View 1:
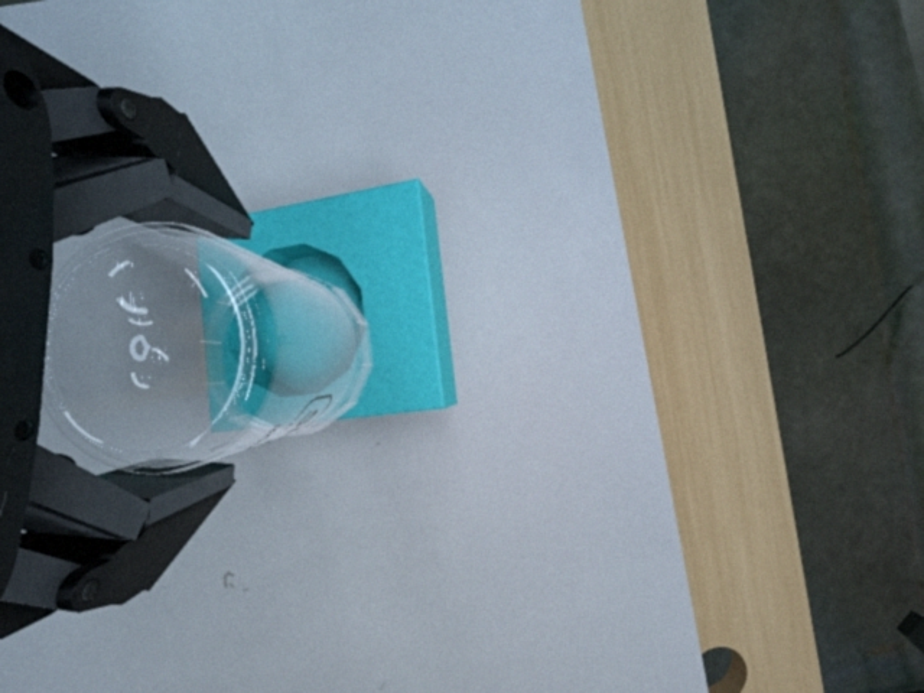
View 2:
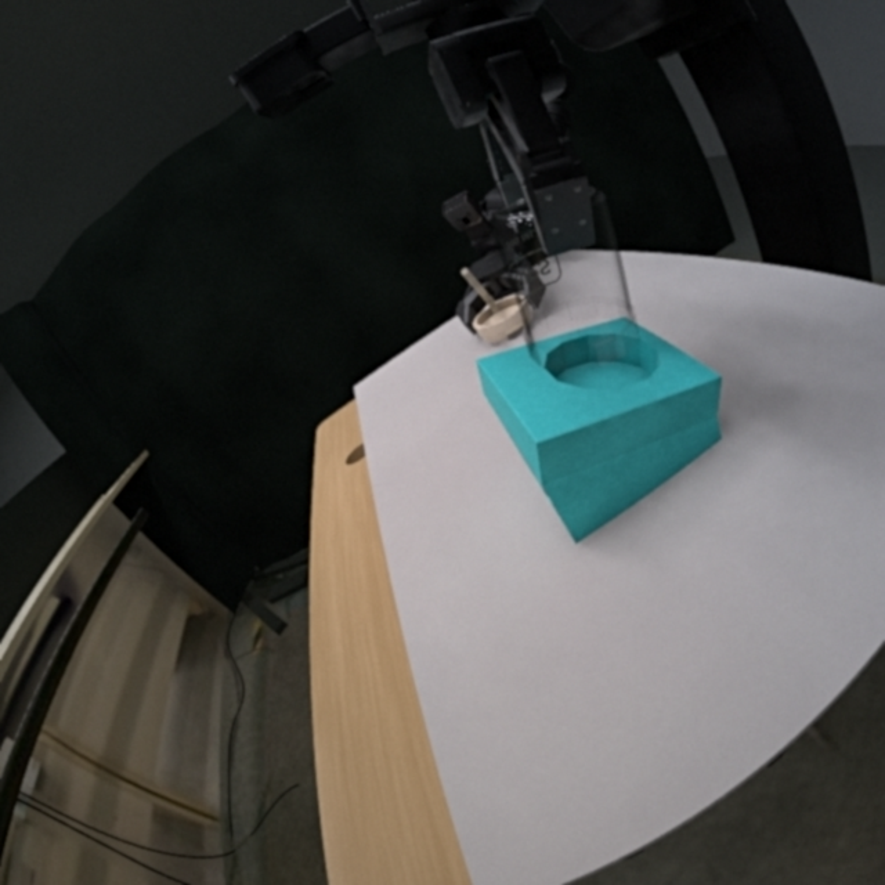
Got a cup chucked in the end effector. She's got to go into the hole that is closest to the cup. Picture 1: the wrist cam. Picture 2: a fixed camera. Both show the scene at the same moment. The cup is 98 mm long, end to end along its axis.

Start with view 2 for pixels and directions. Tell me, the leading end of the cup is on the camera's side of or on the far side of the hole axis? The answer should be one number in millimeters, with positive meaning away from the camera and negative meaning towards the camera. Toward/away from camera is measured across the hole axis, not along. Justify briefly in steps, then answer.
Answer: View 2: leading end at [584, 341], hole at [602, 358]
View 1: leading end at [295, 353], hole at [293, 320]
Let g be the gap along the axis, d the offset away from view 2's camera, and s the offset to the right in view 2
s ≈ -10.9 mm
In view 2 it looks 11.5 mm out along the axis: 0.89 g + 0.46 d + 0.01 s = 11.5
In view 1 it looks 15.8 mm across the axis (down is positive): 0.98 d - 0.19 s = 15.8
Solving: g = 5.8 mm, d = 14.0 mm
=> +14.0

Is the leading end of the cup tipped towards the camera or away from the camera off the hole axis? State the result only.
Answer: Away

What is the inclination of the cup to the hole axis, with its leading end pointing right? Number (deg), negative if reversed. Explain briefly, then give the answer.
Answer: Leading end at [584, 341]
50 mm back along its center line: [566, 272]
If it were straight, that would be at [576, 270]
The difference has a component of 10.2 px left
At about 1.59 px/mm, that's 10.2 / 1.59 = 6.4 mm
Its tail end leans asin(6.4 / 50) = 7° that way, so its leading end points right
=> +7
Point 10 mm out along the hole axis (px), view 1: [281, 318]
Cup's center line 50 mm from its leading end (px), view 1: [238, 350]
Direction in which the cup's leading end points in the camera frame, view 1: [0.07, 0.04, 1.00]
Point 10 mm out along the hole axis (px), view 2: [601, 344]
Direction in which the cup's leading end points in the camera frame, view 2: [0.37, 0.75, 0.55]
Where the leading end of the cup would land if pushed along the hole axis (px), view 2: [585, 349]
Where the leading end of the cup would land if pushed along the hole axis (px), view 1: [302, 354]

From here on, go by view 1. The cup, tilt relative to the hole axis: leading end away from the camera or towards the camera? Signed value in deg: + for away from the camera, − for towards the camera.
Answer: +8

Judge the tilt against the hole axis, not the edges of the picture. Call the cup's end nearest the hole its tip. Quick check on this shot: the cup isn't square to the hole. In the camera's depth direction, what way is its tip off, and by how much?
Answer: Away from the camera, 8°
